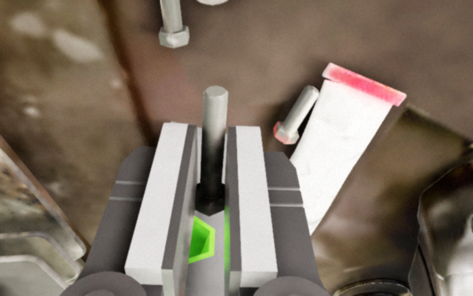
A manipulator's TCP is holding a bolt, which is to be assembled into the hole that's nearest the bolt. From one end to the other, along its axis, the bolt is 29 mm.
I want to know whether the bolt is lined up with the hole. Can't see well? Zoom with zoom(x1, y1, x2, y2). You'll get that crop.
zoom(90, 46, 340, 296)
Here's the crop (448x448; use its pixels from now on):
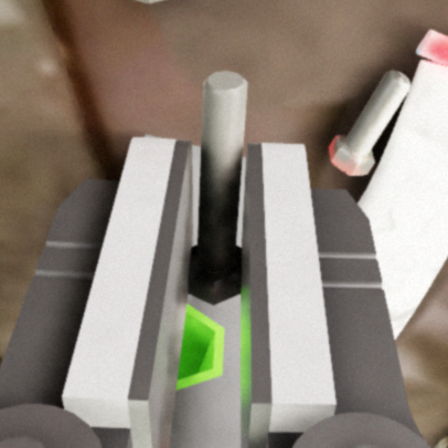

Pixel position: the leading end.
[214, 283]

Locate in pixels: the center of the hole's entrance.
[176, 343]

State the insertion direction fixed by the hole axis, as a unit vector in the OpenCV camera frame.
[-0.29, 0.73, 0.62]

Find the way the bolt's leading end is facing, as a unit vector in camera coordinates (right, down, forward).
[-0.07, 0.84, 0.55]

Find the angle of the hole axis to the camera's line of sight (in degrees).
37°

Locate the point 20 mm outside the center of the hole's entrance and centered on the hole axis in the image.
[208, 252]

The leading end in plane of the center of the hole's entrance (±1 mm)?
no

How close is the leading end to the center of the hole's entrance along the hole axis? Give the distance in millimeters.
14.5 mm

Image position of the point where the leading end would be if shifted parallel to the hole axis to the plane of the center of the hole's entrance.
[190, 346]

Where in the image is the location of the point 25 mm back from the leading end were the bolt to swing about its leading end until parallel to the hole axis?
[269, 141]

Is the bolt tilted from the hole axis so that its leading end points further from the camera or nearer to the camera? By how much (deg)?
nearer, 5°

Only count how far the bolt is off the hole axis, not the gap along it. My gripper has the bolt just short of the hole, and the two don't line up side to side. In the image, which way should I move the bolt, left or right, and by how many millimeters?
Left, 2.2 mm

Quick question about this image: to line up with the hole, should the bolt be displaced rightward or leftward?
It should be displaced leftward.

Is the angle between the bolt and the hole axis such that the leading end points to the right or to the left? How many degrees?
right, 14°

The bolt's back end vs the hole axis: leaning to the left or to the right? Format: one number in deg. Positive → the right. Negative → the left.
-14

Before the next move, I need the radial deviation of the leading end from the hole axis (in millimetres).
2.2 mm
